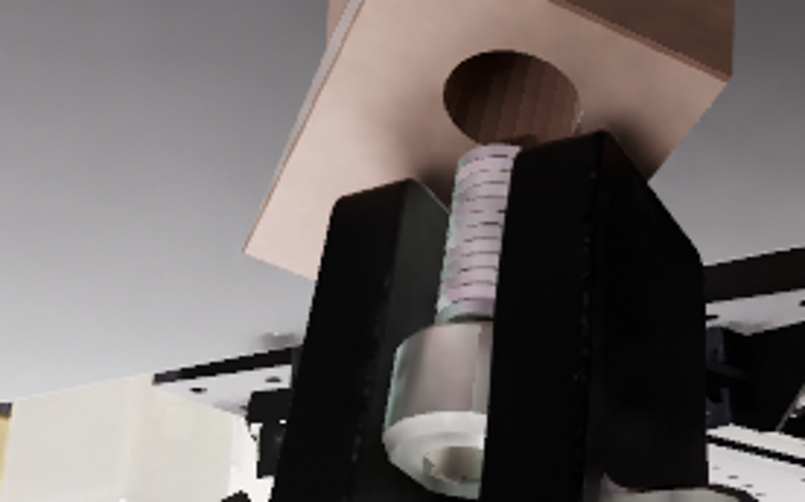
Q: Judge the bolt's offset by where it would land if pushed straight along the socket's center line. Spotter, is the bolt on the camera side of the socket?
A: No
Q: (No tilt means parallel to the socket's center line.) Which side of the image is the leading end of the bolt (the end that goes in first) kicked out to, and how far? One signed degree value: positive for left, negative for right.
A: 5°
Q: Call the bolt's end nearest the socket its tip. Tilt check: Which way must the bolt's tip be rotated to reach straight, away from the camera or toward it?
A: The tip must be rotated 7° away from the camera.
